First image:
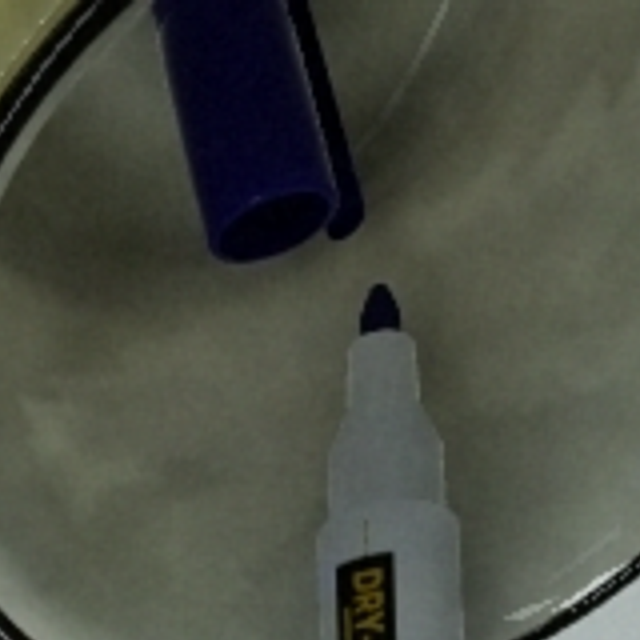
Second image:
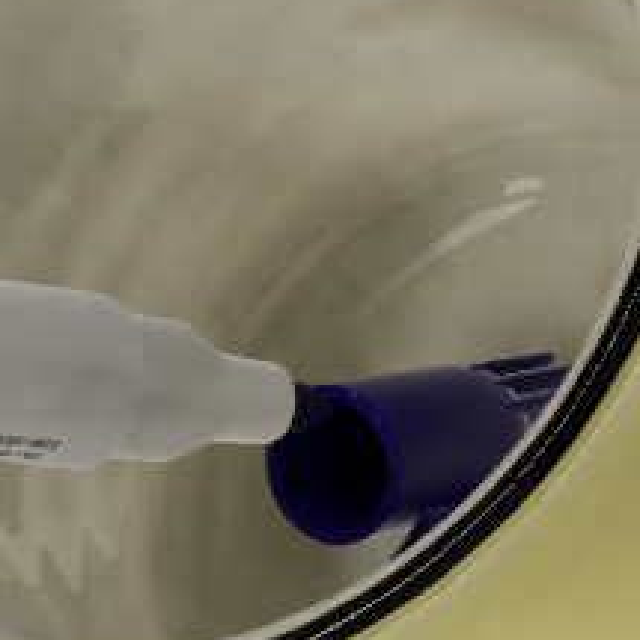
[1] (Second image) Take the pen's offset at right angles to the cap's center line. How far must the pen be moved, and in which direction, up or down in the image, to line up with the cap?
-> 5.0 mm down
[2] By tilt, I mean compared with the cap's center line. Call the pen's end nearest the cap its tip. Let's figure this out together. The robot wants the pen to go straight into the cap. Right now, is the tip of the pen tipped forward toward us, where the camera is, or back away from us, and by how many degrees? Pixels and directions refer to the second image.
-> Forward toward us, 9 degrees.
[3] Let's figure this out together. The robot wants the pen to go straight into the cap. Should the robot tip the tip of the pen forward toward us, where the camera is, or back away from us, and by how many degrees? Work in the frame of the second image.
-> Back away from us, 9 degrees.
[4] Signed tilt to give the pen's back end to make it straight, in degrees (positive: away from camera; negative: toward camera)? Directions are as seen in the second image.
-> -9°
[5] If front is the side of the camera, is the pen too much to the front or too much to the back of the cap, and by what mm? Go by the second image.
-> Too much to the front, 10.6 mm.
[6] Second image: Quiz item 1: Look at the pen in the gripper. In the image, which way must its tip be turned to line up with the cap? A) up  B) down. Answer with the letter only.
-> A
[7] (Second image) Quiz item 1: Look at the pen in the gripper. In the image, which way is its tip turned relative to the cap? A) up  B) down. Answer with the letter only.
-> B
